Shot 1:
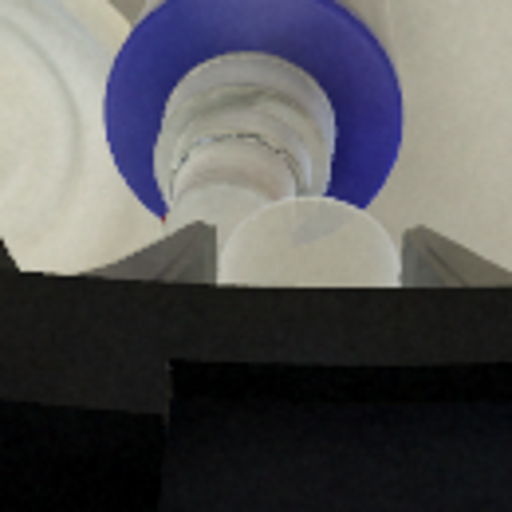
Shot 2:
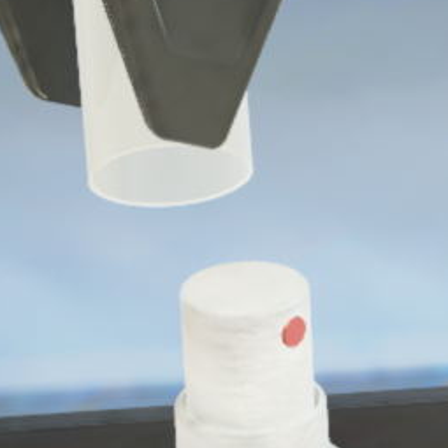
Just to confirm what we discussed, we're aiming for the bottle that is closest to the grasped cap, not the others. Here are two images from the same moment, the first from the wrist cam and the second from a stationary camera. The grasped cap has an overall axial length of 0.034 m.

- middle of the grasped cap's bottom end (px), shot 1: (309, 274)
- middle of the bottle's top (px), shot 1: (226, 241)
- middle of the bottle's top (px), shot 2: (244, 284)
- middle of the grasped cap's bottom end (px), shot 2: (170, 175)
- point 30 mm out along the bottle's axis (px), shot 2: (231, 75)
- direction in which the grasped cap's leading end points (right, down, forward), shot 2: [0.06, 0.92, 0.38]
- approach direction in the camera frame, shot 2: [0.05, 0.92, 0.38]
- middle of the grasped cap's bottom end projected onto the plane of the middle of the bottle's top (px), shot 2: (177, 267)
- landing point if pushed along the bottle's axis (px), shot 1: (311, 231)
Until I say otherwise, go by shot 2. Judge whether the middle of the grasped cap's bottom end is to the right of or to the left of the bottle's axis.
left
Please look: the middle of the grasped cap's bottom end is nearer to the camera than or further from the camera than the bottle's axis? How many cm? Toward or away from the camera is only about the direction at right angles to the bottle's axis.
0.72 cm further
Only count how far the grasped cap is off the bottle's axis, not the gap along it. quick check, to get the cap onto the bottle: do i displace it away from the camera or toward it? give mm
toward the camera, 7.2 mm
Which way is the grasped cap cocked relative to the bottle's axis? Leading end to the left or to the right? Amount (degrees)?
1 deg right
